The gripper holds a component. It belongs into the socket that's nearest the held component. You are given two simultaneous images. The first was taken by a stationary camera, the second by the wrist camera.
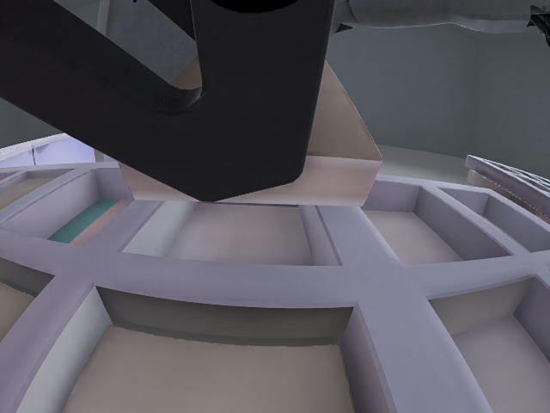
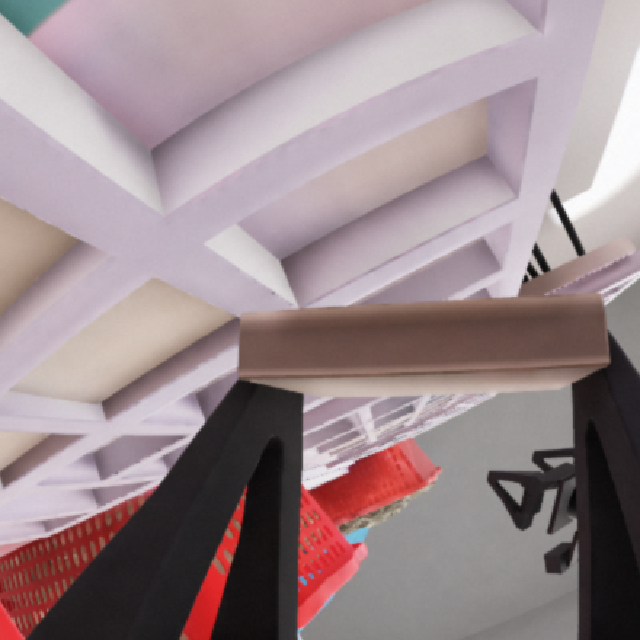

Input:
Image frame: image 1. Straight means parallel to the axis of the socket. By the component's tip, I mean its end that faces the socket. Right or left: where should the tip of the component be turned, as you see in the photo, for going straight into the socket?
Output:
left

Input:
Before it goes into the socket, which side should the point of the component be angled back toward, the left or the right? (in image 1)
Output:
It should be angled back toward the left.

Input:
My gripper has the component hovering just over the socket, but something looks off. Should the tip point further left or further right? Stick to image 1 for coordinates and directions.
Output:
Further left.

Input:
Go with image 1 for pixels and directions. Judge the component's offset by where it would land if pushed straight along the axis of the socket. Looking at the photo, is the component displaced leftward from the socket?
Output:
No

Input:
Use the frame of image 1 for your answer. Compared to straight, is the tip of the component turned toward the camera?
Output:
No

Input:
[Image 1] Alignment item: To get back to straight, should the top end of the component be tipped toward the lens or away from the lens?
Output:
The top end should be tipped 25.3° away from the lens.

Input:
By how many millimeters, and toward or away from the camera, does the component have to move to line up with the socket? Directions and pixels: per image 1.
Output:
4.7 mm away from the camera.
